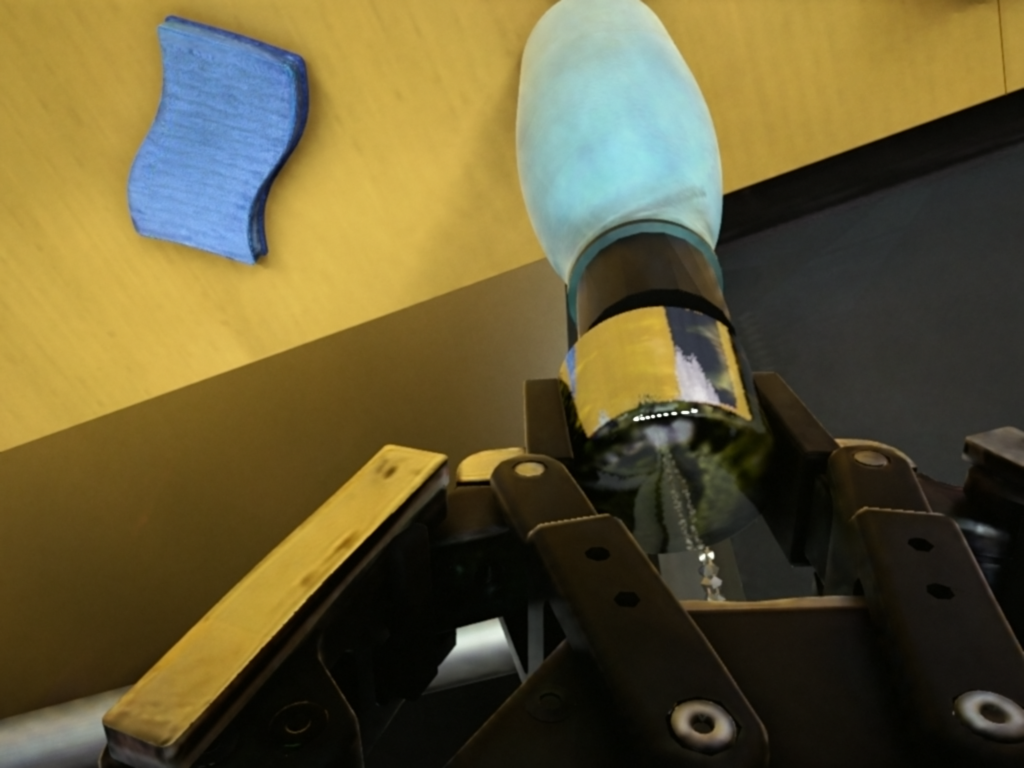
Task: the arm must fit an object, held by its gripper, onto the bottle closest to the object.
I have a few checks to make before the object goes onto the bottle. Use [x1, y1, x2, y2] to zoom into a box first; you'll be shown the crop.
[430, 210, 760, 540]
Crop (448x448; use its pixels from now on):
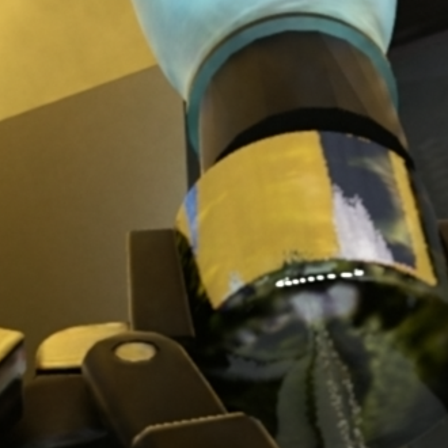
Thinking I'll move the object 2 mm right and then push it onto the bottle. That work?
No. Tilt the object's tail end 7 degrees towards the camera, pivoting on its leading end. Then make that move, and slide it straight on.
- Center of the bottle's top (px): [310, 202]
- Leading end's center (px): [301, 234]
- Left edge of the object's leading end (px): [175, 259]
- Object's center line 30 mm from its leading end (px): [328, 382]
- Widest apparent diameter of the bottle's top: 217 px
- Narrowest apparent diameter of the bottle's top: 178 px
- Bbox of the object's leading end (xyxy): [173, 129, 431, 325]
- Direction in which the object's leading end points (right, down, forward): [0.01, -0.65, 0.76]
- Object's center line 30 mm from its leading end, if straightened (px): [326, 363]
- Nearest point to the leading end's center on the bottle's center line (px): [316, 230]
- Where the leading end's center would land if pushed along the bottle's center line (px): [295, 206]
